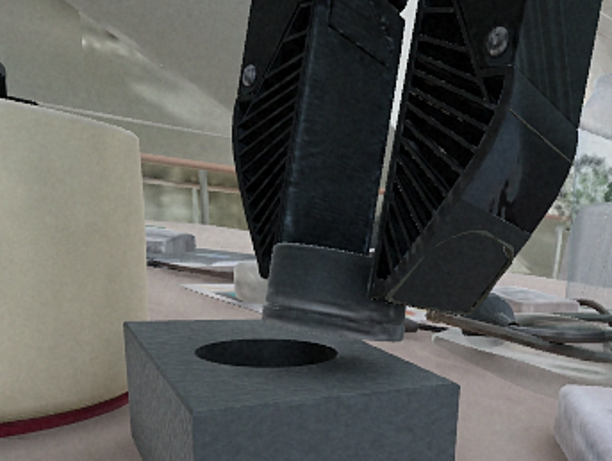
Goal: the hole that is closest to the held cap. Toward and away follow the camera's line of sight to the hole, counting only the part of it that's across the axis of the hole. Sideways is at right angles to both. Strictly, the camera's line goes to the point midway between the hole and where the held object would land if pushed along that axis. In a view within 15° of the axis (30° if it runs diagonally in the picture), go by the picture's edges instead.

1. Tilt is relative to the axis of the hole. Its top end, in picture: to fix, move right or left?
left
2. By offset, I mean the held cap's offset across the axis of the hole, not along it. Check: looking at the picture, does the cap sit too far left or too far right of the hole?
Too far right
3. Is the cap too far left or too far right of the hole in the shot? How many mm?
Right, 14.4 mm
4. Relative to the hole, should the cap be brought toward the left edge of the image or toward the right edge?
It should be brought toward the left edge.
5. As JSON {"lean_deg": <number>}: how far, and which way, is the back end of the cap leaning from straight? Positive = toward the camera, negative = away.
{"lean_deg": -6.3}
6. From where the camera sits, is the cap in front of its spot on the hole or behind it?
in front
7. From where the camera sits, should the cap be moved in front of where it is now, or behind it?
behind
